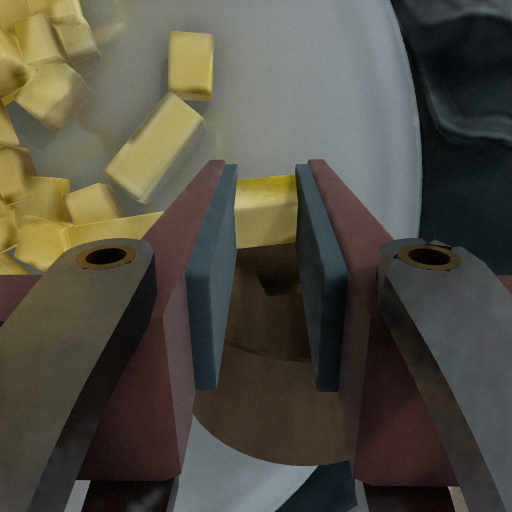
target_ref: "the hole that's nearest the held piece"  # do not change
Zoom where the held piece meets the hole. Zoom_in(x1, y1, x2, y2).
zoom_in(140, 100, 430, 390)
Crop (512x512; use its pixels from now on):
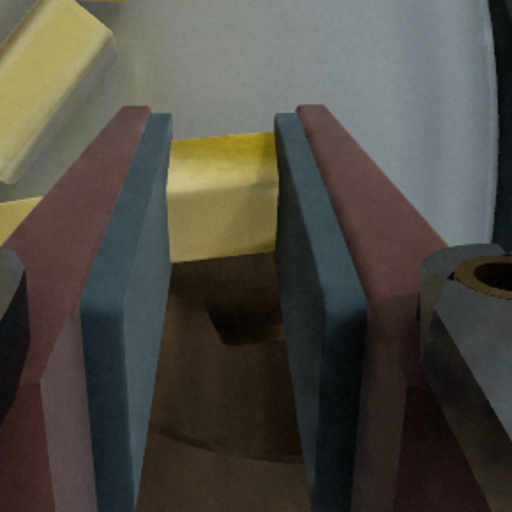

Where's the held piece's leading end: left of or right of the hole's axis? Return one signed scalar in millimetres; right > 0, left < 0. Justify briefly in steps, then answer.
Leading end at [216, 230], hole at [282, 310]
Gap along the axis ≈ 9.8 mm
Pushed straight in, it lands at [214, 290]
Its miss has a component of 69.1 px left
Scale that way ≈ 6.89 px/mm
Offset = 69.1 / 6.89 = 10.0 mm
Final answer: -10.0

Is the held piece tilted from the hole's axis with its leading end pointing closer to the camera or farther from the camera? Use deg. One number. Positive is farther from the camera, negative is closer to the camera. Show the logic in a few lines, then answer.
Leading end at [216, 230]
10 mm back along its center line: [218, 171]
If it were straight, that would be at [218, 164]
The difference has a component of 5.3 px closer to the camera
At about 2.6 px/mm, that's 5.3 / 2.6 = 2.0 mm
Its tail end leans asin(2.0 / 10) = 12° that way, so its leading end points farther from the camera
Final answer: +12

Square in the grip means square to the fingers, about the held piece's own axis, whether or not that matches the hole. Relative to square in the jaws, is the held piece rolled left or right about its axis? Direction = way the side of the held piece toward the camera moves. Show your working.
Across its leading end, its midline runs from [147, 238] to [282, 223]
Square in the fingers, that would run from [147, 228] to [285, 233]
So it's rolled about 13° right
Final answer: right

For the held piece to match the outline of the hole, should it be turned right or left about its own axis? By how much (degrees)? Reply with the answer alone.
right, 1 deg

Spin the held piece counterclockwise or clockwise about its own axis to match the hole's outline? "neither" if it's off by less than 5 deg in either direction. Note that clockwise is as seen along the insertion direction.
neither

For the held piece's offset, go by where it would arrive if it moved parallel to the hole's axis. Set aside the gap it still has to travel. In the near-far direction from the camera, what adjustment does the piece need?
Move it nearer the camera.

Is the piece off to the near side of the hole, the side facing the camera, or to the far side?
far

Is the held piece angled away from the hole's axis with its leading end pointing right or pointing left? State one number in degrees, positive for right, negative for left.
-1

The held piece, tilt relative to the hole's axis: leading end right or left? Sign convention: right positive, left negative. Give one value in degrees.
-1

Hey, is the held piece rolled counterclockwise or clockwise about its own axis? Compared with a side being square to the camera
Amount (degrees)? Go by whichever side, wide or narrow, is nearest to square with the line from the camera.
counterclockwise, 15 deg
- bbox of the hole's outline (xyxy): [198, 279, 373, 347]
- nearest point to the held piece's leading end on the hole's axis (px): [287, 248]
